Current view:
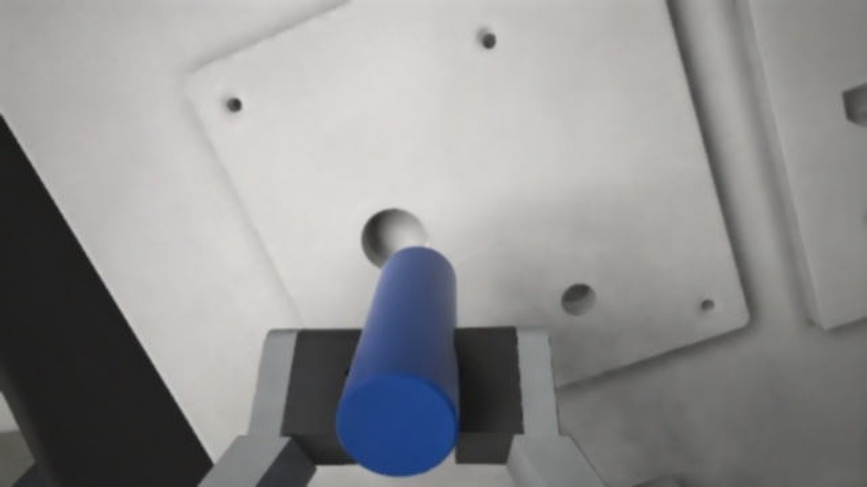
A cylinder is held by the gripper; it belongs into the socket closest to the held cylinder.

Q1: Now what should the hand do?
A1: Shift the cylinder 7 mm left and 3 mm away from the camera. Then push it straight in.
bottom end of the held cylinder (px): (418, 282)
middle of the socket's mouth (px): (394, 241)
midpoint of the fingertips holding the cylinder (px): (410, 334)
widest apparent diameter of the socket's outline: 66 px
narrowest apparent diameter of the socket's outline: 62 px
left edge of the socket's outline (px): (362, 234)
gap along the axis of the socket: 30 mm
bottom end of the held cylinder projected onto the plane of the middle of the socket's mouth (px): (424, 236)
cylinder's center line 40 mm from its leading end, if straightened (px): (403, 389)
